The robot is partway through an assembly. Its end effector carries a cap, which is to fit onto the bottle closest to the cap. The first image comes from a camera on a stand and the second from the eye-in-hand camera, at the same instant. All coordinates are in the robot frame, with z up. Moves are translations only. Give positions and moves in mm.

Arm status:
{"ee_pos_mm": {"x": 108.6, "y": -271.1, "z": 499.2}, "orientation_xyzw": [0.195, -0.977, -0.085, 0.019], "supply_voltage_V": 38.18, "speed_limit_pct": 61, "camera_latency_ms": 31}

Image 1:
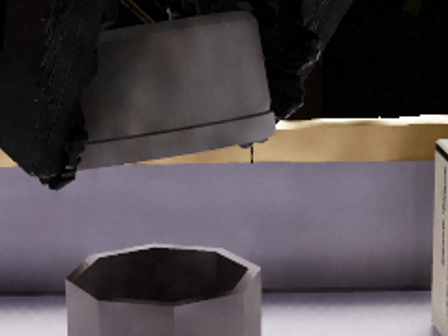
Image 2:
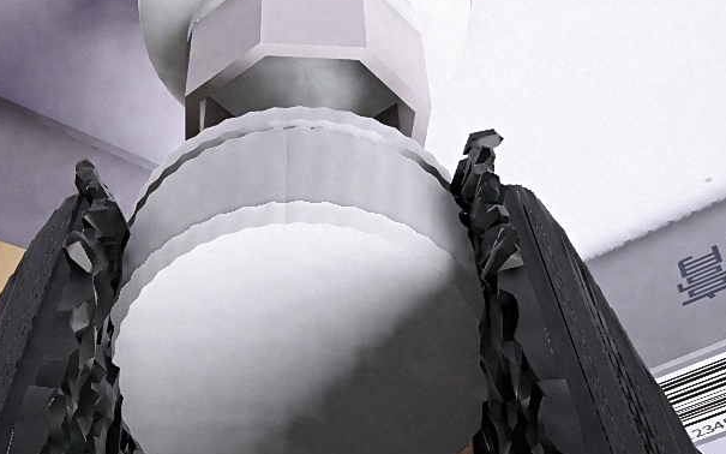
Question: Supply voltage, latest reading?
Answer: 38.18 V

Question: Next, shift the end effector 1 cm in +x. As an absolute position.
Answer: {"x": 118.6, "y": -271.1, "z": 499.2}

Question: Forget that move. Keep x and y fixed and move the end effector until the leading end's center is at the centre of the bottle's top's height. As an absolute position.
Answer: {"x": 108.6, "y": -271.1, "z": 483.7}
